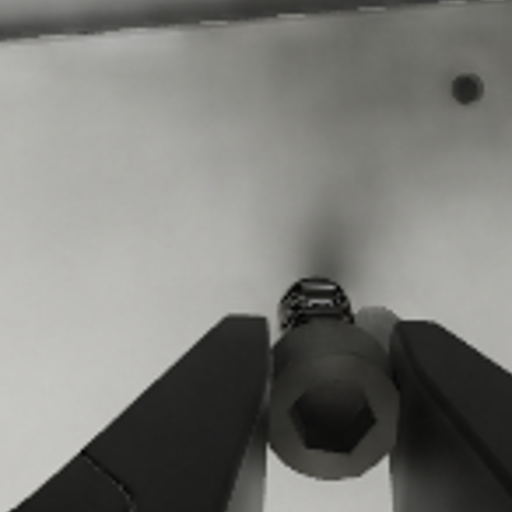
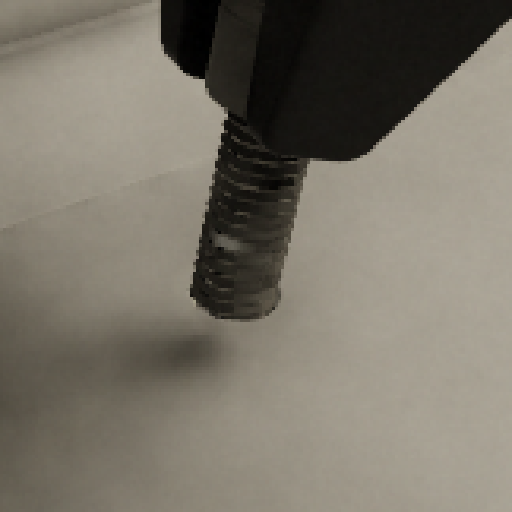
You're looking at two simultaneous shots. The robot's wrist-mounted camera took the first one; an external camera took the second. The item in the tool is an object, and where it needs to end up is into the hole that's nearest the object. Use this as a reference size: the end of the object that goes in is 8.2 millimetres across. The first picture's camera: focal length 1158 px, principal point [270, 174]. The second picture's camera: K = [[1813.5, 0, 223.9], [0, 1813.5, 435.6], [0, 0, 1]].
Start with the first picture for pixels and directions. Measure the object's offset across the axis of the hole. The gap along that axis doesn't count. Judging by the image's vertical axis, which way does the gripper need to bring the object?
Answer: Down
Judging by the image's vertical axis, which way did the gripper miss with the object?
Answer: Up
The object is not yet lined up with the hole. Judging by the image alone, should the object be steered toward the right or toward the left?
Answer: Toward the right
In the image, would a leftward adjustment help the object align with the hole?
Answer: No
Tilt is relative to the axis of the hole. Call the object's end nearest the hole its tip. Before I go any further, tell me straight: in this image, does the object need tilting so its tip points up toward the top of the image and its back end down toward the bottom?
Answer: No
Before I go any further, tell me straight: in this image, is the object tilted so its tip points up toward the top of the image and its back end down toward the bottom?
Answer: Yes
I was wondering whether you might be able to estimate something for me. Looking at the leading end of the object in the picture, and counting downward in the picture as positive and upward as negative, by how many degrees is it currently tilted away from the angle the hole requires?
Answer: -12°
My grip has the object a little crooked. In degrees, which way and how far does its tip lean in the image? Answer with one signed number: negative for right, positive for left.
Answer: 2°
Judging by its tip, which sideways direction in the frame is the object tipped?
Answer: Left
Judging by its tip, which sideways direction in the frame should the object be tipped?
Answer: Right
